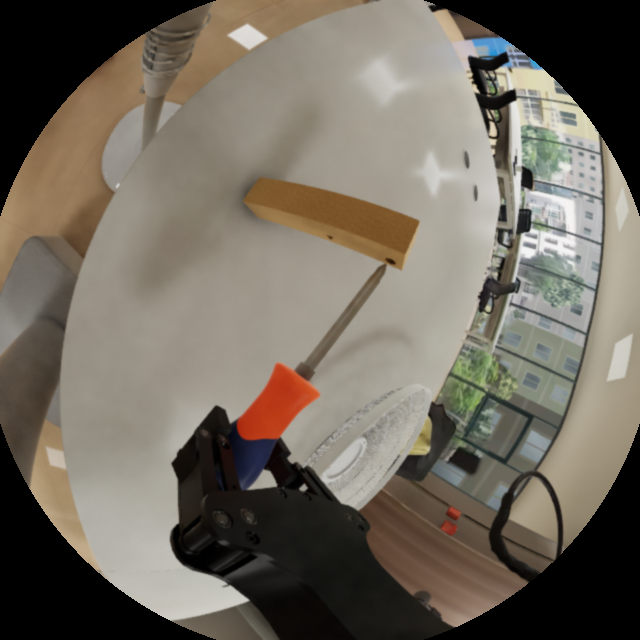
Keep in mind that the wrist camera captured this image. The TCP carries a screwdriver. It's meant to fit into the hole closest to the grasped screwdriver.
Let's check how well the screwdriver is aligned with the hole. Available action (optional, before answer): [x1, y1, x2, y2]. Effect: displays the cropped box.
[310, 220, 410, 320]
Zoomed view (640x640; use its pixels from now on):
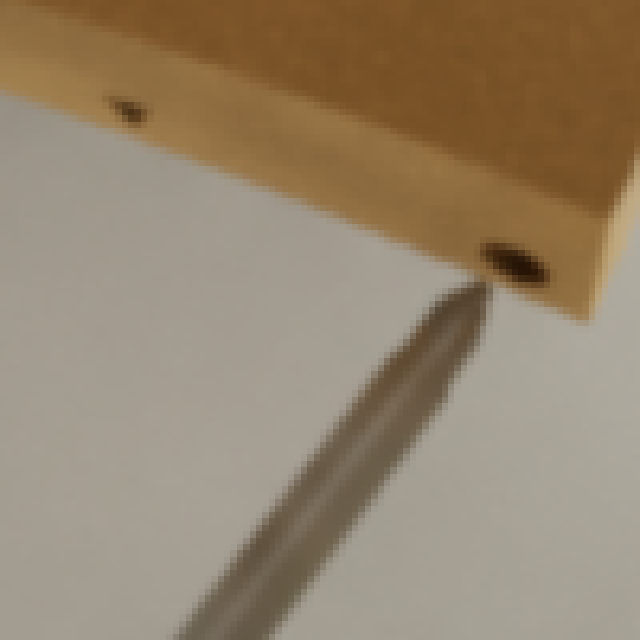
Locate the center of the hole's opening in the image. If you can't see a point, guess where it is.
(514, 264)
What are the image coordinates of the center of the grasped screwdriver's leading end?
(485, 285)
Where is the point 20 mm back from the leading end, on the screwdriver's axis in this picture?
(373, 438)
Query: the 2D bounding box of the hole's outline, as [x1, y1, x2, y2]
[479, 242, 549, 285]
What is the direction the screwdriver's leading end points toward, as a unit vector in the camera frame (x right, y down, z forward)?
[0.61, -0.77, 0.18]
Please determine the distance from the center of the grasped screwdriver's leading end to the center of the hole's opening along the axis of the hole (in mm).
4.1
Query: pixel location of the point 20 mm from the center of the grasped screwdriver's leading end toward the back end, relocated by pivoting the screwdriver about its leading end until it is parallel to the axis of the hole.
(396, 467)
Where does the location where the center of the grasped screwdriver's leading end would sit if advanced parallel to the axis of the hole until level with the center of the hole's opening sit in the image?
(502, 249)
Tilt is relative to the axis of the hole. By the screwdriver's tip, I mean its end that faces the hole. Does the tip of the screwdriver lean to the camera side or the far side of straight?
It leans to the far side, by 11°.
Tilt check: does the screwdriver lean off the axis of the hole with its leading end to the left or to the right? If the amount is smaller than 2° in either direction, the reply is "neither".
Right
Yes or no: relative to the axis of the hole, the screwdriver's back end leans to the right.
No
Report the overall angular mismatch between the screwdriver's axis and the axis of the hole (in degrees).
14
